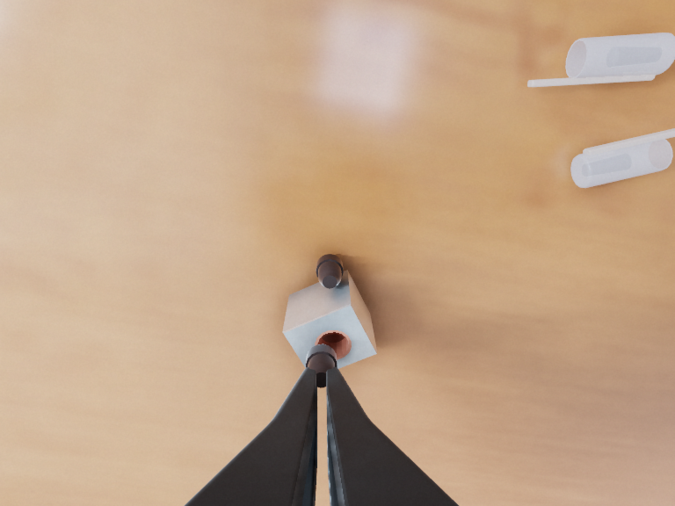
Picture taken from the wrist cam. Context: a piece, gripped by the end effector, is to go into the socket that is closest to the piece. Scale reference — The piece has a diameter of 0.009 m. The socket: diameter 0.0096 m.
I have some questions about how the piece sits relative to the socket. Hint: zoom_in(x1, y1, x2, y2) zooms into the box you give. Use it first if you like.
zoom_in(260, 300, 370, 410)
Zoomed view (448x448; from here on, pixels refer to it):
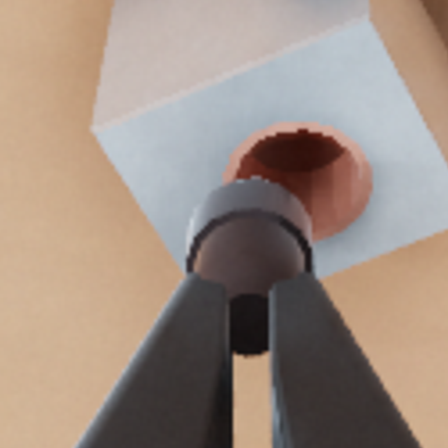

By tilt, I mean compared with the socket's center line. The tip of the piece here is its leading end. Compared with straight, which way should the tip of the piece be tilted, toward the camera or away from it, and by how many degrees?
Toward the camera, 9°

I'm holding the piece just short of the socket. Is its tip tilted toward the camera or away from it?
Away from the camera.

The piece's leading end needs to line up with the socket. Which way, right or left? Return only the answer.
right

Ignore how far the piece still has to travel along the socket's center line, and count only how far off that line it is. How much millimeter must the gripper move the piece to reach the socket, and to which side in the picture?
4 mm to the right

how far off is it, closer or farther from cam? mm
farther, 1 mm

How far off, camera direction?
1 mm too far from the camera.
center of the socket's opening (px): (298, 183)
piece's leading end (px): (250, 227)
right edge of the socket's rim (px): (362, 182)
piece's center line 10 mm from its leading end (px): (249, 300)
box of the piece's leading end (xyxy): [189, 171, 311, 282]
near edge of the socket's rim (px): (298, 129)
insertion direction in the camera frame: [-0.02, -0.40, 0.92]
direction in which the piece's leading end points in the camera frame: [-0.03, -0.25, 0.97]
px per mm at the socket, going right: 13.0

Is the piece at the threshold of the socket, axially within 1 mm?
no
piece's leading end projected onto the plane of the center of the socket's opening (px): (251, 192)
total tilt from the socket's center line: 9°
